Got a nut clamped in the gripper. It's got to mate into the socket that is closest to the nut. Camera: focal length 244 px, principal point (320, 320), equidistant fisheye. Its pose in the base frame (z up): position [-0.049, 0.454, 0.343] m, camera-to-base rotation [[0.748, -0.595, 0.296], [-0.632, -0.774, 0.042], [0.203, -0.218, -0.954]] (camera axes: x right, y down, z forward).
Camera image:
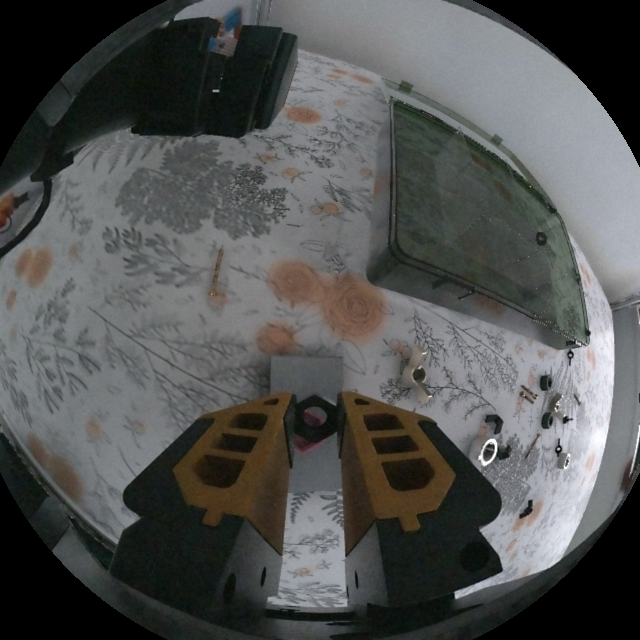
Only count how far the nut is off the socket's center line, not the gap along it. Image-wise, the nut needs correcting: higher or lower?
Lower

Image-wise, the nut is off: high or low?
High

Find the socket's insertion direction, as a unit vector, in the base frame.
[0.00, 0.00, -1.00]

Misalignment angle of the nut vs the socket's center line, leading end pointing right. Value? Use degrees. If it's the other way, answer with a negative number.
12

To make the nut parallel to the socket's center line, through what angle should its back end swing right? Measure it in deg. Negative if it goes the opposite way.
12

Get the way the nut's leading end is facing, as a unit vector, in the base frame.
[0.19, -0.09, -0.98]

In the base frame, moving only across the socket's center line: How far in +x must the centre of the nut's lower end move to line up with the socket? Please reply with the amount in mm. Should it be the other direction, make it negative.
-11

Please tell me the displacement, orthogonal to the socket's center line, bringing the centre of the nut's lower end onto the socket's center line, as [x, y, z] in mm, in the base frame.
[-10.5, -11.2, 0.0]
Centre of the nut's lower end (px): (315, 414)
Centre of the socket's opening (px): (302, 431)
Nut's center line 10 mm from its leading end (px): (314, 419)
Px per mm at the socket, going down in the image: 1.7
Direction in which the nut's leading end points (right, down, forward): [0.00, 0.17, 0.98]
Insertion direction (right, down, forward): [-0.20, 0.22, 0.95]
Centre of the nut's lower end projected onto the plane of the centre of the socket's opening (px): (303, 404)
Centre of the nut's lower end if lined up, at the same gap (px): (313, 448)
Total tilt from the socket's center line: 12°
